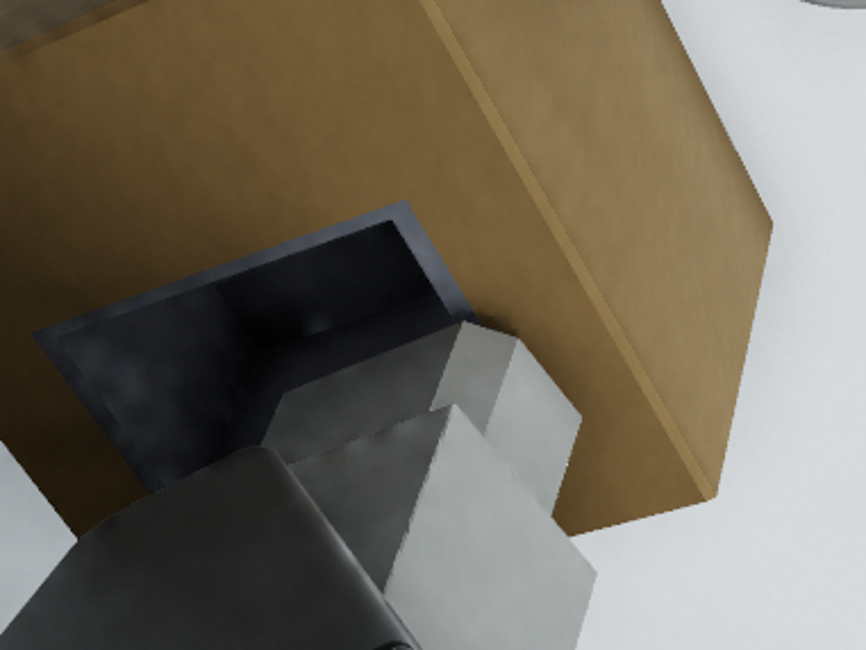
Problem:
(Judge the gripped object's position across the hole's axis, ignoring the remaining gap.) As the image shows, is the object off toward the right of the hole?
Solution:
Yes

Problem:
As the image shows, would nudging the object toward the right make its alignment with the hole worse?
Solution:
Yes

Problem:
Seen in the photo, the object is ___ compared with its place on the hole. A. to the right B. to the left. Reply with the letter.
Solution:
A

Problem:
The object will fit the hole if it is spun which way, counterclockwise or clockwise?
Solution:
clockwise

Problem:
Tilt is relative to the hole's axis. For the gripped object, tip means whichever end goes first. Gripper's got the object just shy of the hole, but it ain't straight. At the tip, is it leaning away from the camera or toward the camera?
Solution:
Toward

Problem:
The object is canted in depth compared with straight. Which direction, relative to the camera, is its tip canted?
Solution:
Toward the camera
